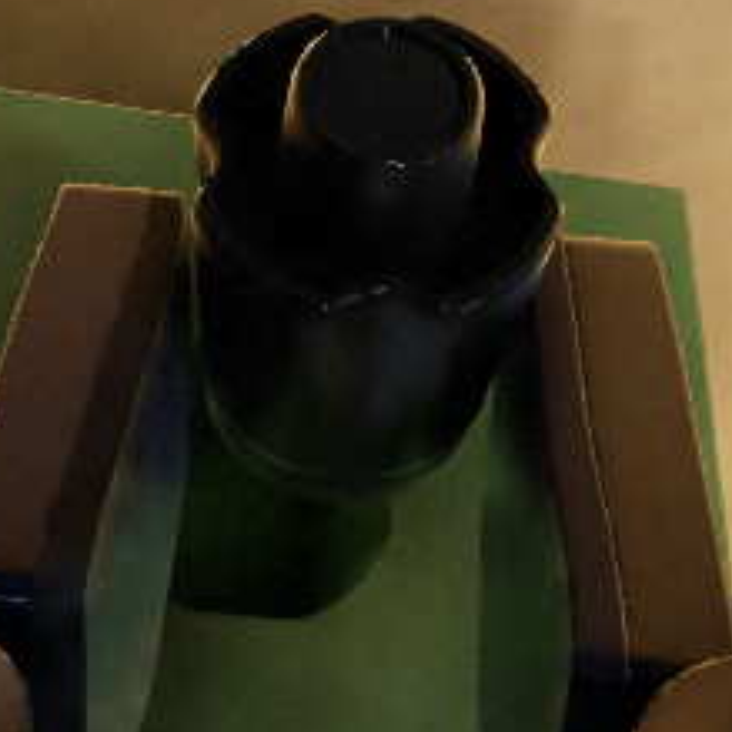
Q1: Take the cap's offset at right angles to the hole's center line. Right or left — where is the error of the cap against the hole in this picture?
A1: Right
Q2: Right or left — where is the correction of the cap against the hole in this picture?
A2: Left
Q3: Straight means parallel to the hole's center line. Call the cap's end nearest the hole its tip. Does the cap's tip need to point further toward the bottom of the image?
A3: No
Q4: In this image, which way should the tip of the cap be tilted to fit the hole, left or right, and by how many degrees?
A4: Left, 13 degrees
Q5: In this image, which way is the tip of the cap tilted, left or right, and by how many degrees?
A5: Right, 13 degrees
